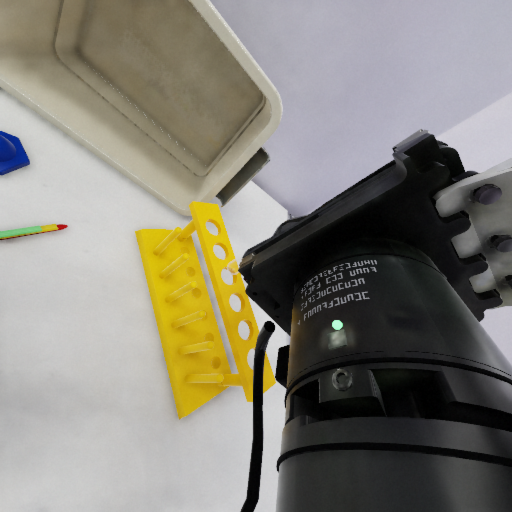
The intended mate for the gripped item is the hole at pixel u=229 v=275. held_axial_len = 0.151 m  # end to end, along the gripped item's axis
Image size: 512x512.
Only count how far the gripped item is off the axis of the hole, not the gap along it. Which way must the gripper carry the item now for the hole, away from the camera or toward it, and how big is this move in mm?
Away from the camera, 11.2 mm.

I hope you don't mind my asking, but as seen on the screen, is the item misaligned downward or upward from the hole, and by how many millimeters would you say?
Upward, 5.4 mm

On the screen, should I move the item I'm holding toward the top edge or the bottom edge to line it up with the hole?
bottom
